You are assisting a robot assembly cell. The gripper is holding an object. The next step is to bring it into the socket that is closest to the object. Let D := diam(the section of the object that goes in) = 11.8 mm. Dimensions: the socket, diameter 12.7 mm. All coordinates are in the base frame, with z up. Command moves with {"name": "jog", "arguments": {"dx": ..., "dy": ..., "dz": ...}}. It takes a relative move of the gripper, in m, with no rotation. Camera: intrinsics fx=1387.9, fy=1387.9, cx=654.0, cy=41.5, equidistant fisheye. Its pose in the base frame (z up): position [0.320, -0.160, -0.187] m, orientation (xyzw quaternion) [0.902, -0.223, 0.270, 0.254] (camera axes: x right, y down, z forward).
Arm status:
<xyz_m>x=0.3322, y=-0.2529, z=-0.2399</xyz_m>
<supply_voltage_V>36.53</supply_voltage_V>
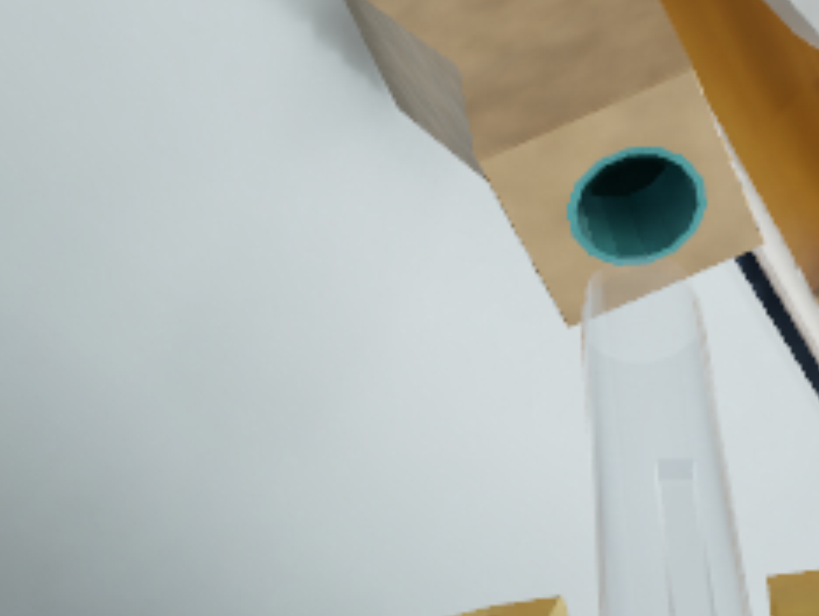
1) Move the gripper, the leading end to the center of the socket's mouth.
{"name": "jog", "arguments": {"dx": 0.0067, "dy": 0.0022, "dz": -0.0080}}
